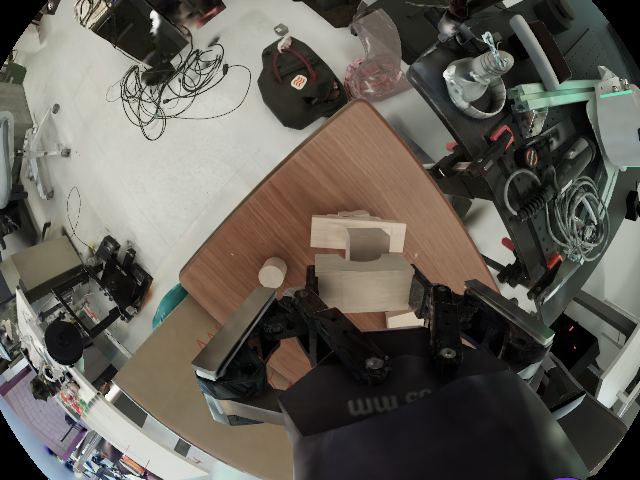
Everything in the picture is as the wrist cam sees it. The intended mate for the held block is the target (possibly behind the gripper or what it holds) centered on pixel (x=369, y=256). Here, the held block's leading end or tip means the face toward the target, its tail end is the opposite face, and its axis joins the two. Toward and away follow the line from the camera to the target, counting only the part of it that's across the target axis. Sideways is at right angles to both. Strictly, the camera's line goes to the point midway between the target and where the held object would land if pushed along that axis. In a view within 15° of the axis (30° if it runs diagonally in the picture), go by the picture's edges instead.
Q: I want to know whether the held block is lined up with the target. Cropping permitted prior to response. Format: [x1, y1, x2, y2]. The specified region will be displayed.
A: [340, 200, 460, 320]
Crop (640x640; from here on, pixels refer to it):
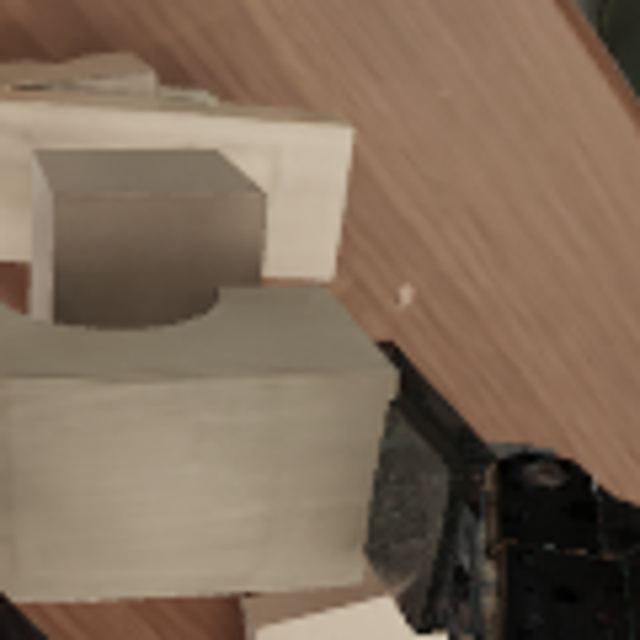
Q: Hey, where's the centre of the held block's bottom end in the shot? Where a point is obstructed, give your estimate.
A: (96, 389)
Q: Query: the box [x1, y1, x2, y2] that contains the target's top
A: [45, 190, 271, 409]
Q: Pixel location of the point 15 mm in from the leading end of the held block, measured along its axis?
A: (116, 439)
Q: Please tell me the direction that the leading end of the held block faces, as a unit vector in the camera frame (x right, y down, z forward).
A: [-0.02, -0.29, 0.96]
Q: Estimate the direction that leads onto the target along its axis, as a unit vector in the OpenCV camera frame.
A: [0.01, -0.25, 0.97]
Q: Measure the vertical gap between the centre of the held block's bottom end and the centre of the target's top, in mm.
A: 3
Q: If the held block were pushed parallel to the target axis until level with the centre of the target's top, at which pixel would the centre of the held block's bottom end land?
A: (94, 382)
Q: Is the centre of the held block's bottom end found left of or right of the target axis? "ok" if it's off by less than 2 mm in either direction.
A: Left
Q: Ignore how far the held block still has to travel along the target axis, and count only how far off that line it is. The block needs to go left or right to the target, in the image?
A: Right
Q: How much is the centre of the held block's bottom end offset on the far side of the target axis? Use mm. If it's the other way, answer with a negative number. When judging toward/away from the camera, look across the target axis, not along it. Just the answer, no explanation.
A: 7
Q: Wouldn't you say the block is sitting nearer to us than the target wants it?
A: No
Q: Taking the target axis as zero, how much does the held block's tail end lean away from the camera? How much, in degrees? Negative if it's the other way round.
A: 3.1
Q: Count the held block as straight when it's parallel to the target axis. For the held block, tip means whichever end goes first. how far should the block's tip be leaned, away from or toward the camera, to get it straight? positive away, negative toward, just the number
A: +3.1°
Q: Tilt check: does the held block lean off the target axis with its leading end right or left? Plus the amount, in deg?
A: 0.4° left
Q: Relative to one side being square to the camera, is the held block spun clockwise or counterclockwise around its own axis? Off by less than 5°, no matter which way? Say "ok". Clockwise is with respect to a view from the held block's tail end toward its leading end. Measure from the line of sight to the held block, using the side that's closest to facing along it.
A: Clockwise
